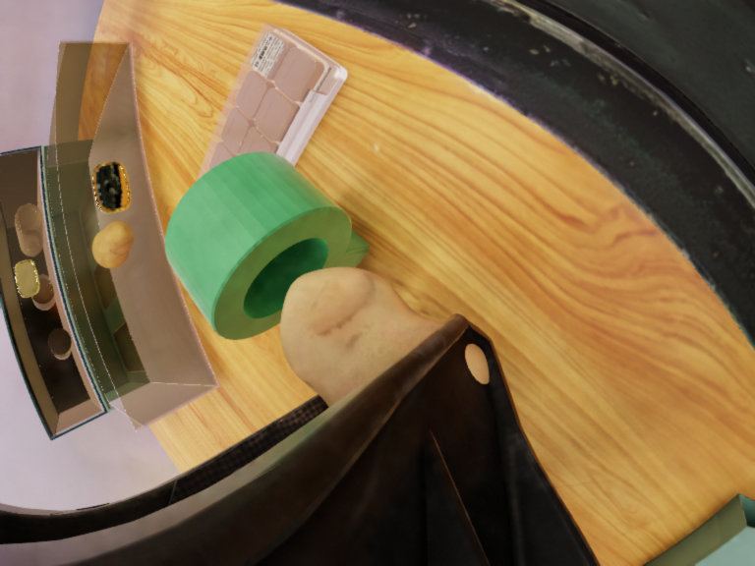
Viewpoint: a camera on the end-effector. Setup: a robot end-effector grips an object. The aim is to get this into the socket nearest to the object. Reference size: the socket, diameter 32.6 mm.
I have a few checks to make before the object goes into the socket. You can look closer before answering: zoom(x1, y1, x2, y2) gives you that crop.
zoom(100, 70, 410, 380)
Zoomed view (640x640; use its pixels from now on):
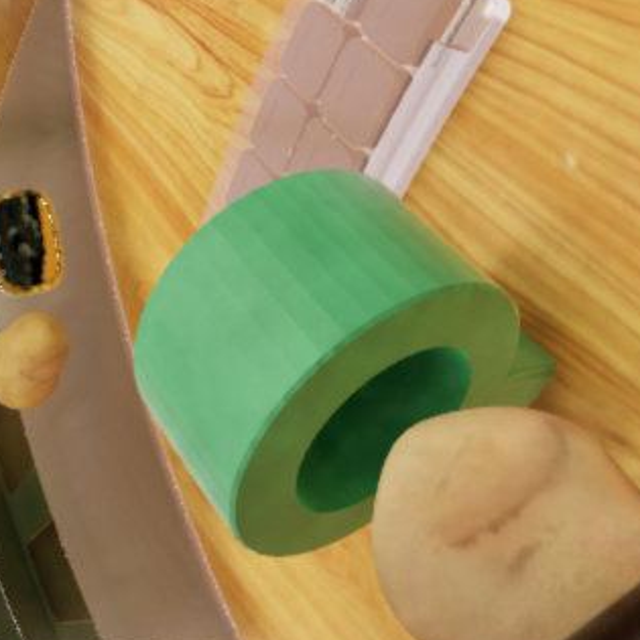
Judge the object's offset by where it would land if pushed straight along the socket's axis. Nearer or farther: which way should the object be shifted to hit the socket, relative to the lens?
Farther
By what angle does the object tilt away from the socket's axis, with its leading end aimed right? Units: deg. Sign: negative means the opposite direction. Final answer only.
-1
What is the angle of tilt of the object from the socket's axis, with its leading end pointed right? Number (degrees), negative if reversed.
-1
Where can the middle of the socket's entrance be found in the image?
[387, 433]
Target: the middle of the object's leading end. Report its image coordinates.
[405, 437]
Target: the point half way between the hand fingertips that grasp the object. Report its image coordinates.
[594, 559]
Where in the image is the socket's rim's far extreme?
[415, 463]
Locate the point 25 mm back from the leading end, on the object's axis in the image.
[546, 580]
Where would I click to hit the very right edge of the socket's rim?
[469, 359]
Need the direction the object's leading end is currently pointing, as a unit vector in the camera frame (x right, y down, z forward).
[-0.71, -0.67, 0.22]
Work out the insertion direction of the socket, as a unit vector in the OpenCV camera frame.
[-0.70, -0.68, 0.23]
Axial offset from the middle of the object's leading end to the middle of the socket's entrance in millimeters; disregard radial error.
7.8 mm
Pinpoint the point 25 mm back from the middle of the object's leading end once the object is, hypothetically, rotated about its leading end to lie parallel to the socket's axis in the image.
[543, 582]
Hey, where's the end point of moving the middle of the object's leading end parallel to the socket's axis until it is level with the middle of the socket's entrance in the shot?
[368, 396]
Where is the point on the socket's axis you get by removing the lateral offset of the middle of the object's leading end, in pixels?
[421, 471]
